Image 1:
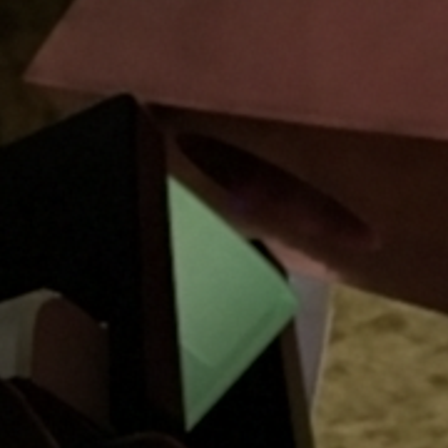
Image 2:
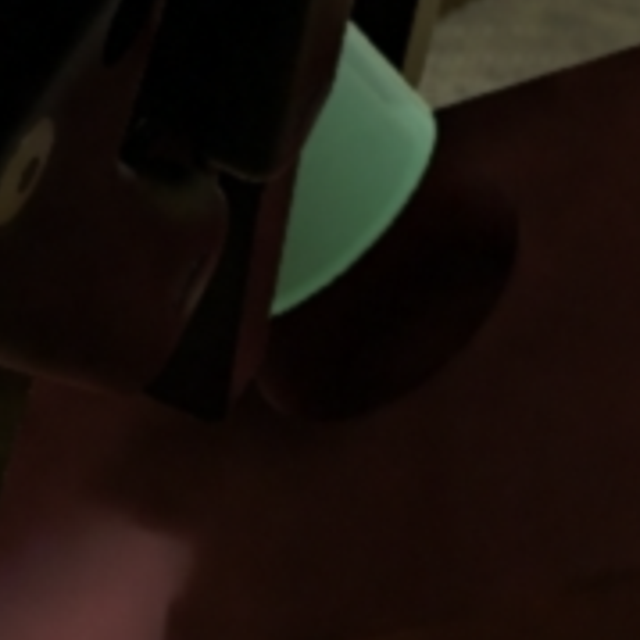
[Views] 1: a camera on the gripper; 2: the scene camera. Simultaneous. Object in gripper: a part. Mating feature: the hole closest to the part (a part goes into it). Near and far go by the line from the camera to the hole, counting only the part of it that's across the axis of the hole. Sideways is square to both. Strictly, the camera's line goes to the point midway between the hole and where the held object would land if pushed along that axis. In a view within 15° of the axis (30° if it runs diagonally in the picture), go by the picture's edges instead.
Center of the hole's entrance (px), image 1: (275, 195)
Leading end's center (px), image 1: (219, 232)
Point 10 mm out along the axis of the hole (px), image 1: (232, 270)
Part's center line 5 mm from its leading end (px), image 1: (189, 265)
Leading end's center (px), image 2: (322, 213)
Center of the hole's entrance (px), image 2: (382, 286)
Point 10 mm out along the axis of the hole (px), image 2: (310, 214)
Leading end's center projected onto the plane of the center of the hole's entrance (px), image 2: (372, 264)
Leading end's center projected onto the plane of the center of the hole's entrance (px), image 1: (250, 180)
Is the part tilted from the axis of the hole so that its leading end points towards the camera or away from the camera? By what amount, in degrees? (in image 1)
Towards, 2 degrees
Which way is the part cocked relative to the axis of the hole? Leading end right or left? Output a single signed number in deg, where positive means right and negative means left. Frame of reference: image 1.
12
